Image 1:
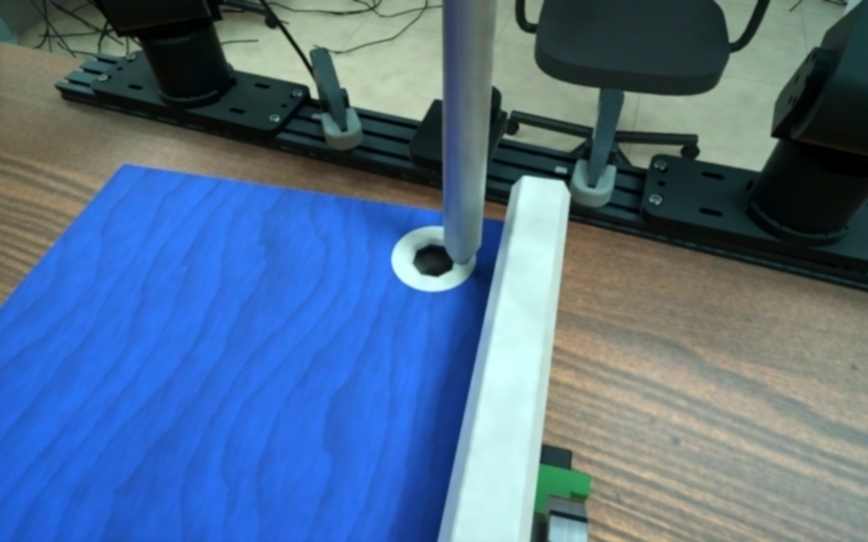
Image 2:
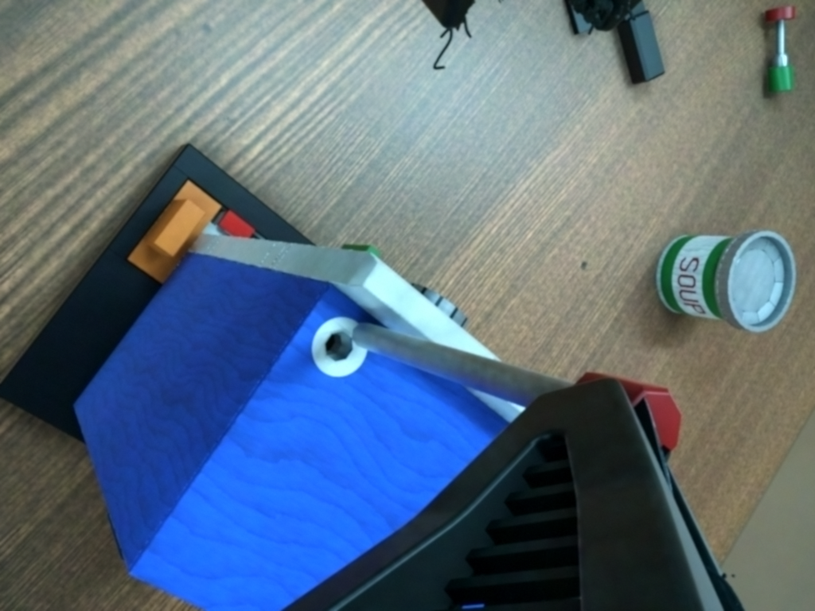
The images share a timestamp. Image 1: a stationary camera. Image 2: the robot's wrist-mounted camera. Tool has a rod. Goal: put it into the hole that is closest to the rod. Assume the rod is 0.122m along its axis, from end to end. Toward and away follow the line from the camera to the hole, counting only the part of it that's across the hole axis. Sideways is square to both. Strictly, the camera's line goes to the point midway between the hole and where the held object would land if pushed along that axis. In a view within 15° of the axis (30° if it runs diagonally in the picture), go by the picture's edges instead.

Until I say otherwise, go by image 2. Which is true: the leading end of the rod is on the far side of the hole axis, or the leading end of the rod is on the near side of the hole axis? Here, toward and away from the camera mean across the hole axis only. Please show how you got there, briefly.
Image 2: leading end at (356, 332), hole at (340, 346)
Image 1: leading end at (461, 260), hole at (433, 257)
Let g be the gap along the axis, d the offset away from image 2's camera, and s the offset downward in image 2
s ≈ -5.7 mm
In image 2 it looks 3.0 mm out along the axis: 0.42 g + 0.91 d + 0.03 s = 3.0
In image 1 it looks -0.8 mm out along the axis: 0.64 g - 0.77 d = -0.8
Solving: g = 1.9 mm, d = 2.6 mm
Answer: far side
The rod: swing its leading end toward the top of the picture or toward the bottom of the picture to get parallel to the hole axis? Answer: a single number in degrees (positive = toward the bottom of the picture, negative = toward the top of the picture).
0
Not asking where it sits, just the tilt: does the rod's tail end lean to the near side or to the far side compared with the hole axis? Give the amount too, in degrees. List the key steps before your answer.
If it were straight, the rod would be seen about 26° from end-on
It's seen about 23° from end-on
Its tail end leans 26 - 23 = 3° to the near side, so its leading end points to the far side
Answer: near side, 3°
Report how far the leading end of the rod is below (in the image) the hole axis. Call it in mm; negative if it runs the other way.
-5.7
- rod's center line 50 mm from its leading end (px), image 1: (468, 24)
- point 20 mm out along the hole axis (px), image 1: (431, 188)
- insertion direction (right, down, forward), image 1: [0.02, 0.62, 0.79]
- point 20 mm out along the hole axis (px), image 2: (368, 358)
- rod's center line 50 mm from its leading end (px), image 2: (435, 358)
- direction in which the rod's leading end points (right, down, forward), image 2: [-0.44, -0.09, 0.89]
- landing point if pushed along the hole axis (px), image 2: (354, 331)
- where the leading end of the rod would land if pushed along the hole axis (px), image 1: (461, 265)
